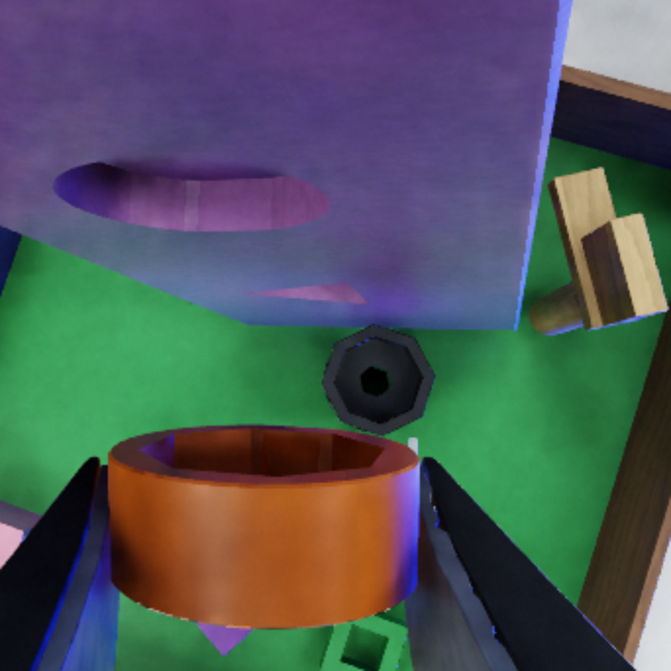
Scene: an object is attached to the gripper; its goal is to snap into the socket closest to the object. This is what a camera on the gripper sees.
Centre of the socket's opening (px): [192, 201]
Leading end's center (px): [262, 448]
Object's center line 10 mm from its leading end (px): [261, 540]
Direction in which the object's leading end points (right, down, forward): [0.00, -1.00, -0.05]
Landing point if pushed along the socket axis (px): [276, 173]
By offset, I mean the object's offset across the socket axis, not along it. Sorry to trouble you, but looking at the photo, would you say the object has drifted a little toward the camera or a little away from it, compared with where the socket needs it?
toward
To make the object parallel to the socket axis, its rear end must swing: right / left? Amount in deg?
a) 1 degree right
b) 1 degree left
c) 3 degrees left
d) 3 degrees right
c
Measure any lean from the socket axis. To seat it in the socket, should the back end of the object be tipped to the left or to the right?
left
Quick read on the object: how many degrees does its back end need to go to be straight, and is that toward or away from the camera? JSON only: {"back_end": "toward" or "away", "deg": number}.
{"back_end": "toward", "deg": 8}
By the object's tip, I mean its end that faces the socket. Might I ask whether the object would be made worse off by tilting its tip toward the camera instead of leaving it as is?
Yes
